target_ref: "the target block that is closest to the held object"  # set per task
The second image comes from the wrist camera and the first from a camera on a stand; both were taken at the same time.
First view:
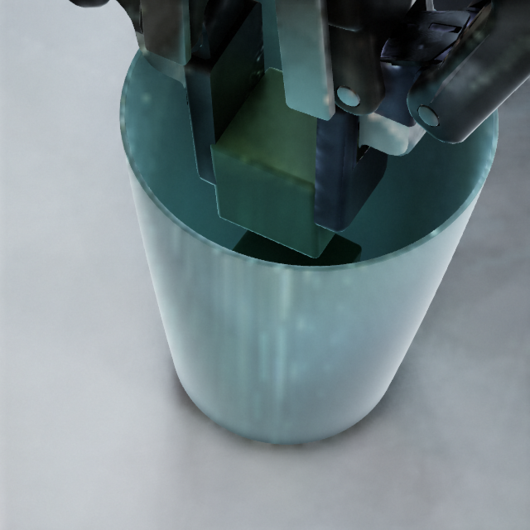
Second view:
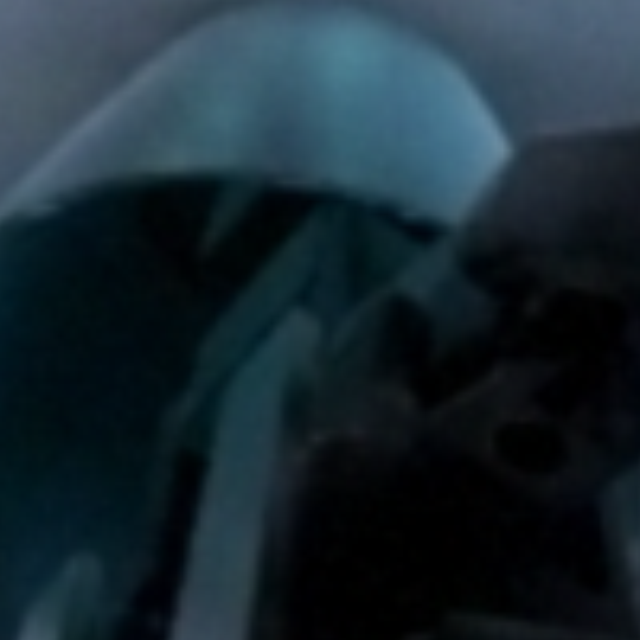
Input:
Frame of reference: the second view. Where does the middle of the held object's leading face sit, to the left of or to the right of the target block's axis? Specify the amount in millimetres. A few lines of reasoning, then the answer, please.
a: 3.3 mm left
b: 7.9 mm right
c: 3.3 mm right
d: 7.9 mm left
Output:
Leading end at [343, 329], target block at [326, 257]
Gap along the axis ≈ 17.4 mm
Pushed straight on, it lands at [350, 263]
Its miss has a component of 24.9 px right
Scale that way ≈ 7.44 px/mm
Offset = 24.9 / 7.44 = 3.3 mm
Answer: c

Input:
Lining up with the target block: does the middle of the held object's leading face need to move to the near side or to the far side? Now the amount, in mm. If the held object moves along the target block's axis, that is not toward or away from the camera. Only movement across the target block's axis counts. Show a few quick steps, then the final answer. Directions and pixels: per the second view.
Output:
The second view: leading end at [343, 329], target block at [326, 257]
The first view: leading end at [295, 199], target block at [289, 258]
Let g be the gap along the axis, d the offset away from the second view's camera, and s the offset to the right in the second view
s ≈ 3.3 mm
In the second view it looks 8.5 mm out along the axis: 0.47 g + 0.88 d - 0.02 s = 8.5
In the first view it looks 13.1 mm out along the axis: 0.6 g + 0.1 d + 0.79 s = 13.1
Solving: g = 17.4 mm, d = 0.4 mm
Answer: Near side, 0.4 mm

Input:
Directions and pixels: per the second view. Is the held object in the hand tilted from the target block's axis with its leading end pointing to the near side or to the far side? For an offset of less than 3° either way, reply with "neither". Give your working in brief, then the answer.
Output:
Leading end at [343, 329]
10 mm back along its center line: [340, 364]
If it were straight, that would be at [339, 371]
The difference has a component of 6.9 px to the near side
At about 7.18 px/mm, that's 6.9 / 7.18 = 1.0 mm
Its rear end leans asin(1.0 / 10) = 6° that way, so its leading end points to the far side
Answer: Far side
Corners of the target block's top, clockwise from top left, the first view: [268, 198], [364, 244], [310, 322], [212, 272]
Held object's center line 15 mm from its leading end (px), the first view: [292, 155]
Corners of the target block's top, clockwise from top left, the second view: [310, 133], [460, 247], [340, 371], [194, 266]
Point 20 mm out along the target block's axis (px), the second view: [315, 333]
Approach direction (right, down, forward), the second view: [0.07, -0.46, 0.88]
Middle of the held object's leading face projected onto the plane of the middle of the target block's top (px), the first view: [290, 246]
